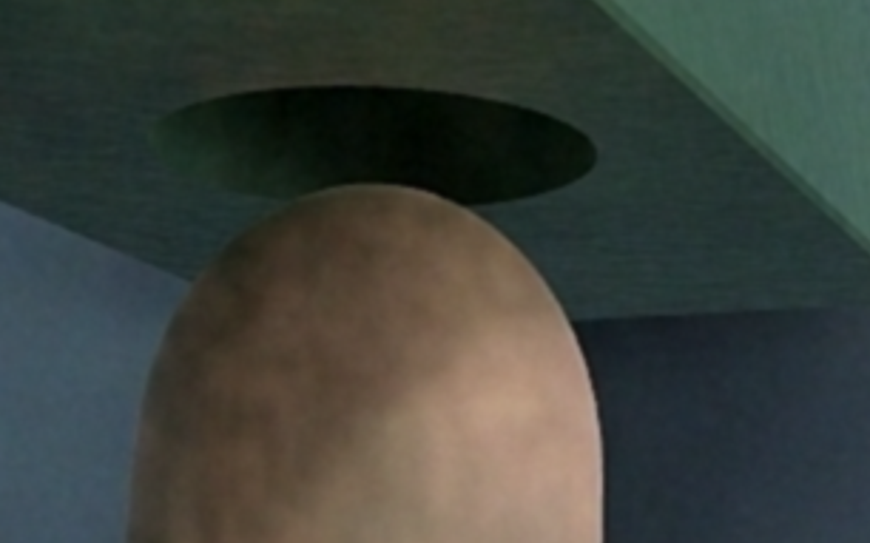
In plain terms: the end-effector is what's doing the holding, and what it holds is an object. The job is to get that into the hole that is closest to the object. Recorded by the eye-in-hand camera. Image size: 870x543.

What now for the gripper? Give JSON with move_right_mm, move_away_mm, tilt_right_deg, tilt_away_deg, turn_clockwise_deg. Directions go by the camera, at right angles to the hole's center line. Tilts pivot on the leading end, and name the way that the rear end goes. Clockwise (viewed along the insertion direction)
{"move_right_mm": -0.7, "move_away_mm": 3.4, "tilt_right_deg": 1, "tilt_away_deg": 7, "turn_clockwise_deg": 0}
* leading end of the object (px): [380, 196]
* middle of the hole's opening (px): [372, 153]
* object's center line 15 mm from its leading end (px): [369, 405]
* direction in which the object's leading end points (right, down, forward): [0.06, -0.87, 0.49]
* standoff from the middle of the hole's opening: 4 mm
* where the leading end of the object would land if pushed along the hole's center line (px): [382, 140]
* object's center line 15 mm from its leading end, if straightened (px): [373, 410]
